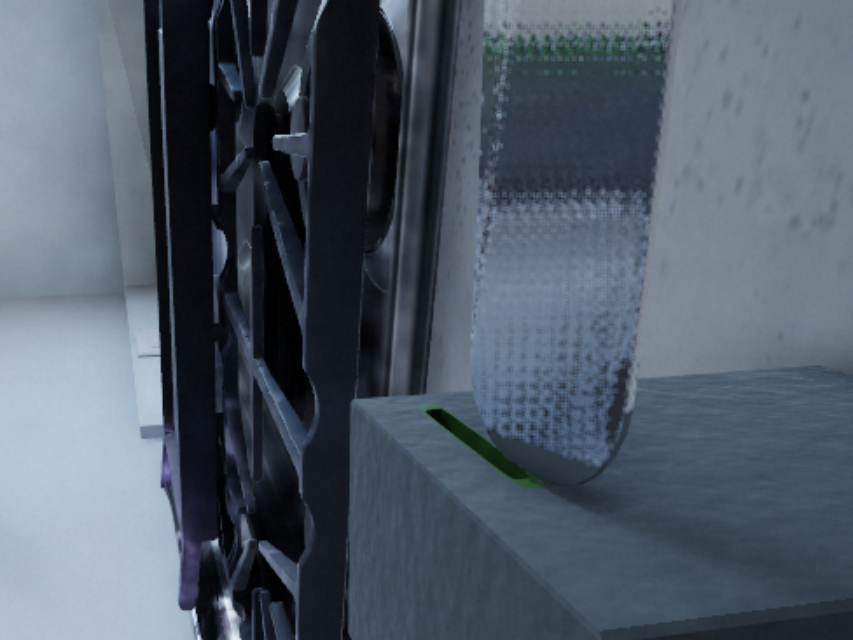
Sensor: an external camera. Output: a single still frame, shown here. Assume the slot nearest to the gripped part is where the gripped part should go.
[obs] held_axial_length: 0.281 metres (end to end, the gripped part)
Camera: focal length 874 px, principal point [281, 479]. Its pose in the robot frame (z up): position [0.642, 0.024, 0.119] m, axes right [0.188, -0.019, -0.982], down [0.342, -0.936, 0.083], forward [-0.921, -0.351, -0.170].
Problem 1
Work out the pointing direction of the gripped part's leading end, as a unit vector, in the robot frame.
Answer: [-0.01, -1.00, -0.02]

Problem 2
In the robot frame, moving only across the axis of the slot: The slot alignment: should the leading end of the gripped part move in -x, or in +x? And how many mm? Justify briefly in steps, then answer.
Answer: Move right ≈ -7.5 mm, along [0.43, 0.00, -0.90]
Move away from the camera ≈ 13.5 mm, along [-0.90, 0.00, -0.43]
x: -7.5 × 0.43 + 13.5 × -0.9 = -15.4 mm
Answer: -x, 15.4 mm

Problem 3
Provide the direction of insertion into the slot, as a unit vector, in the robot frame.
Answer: [0.00, -1.00, 0.00]

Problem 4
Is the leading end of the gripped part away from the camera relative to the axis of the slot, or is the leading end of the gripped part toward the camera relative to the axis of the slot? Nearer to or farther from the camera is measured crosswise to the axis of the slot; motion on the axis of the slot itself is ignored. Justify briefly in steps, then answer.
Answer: Leading end at [533, 474], slot at [473, 439]
Gap along the axis ≈ 0.6 mm
Pushed straight in, it lands at [533, 479]
Its miss has a component of 35.2 px toward the camera
Scale that way ≈ 2.6 px/mm
Offset = 35.2 / 2.6 = 13.5 mm
Answer: Toward

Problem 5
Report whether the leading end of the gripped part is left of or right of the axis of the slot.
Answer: Right

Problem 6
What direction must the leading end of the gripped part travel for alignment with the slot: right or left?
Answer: Left

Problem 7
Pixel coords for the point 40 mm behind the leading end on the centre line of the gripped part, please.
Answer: [559, 98]

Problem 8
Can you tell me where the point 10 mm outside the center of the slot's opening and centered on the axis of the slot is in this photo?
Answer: [477, 365]

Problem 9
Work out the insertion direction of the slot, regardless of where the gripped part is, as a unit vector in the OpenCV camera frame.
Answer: [0.02, 0.94, 0.35]

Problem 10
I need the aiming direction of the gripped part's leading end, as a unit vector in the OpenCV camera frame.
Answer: [0.04, 0.93, 0.36]

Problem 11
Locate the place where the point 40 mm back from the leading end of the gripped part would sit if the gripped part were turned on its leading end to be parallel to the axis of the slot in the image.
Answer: [566, 98]
